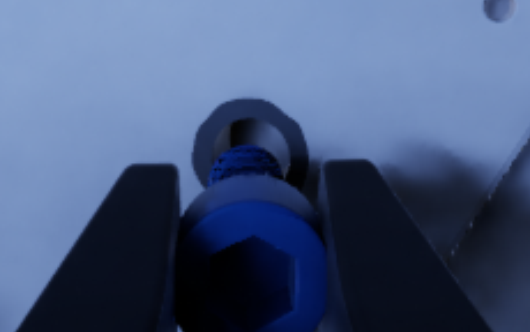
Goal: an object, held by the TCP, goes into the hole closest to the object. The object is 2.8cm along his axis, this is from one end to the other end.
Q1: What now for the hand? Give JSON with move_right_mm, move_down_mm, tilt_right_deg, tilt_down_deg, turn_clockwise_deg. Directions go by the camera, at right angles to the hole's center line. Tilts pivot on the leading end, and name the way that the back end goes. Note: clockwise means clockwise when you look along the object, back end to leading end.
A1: {"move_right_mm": 0.2, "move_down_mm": -2.1, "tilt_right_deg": -11, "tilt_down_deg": 0, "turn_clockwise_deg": 0}
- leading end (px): [245, 180]
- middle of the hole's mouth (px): [250, 158]
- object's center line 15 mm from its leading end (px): [248, 226]
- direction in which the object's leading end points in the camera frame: [-0.11, -0.01, 0.99]
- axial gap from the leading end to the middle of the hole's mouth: 1.5 mm
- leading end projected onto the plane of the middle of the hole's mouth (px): [248, 176]
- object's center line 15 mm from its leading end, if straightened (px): [215, 226]
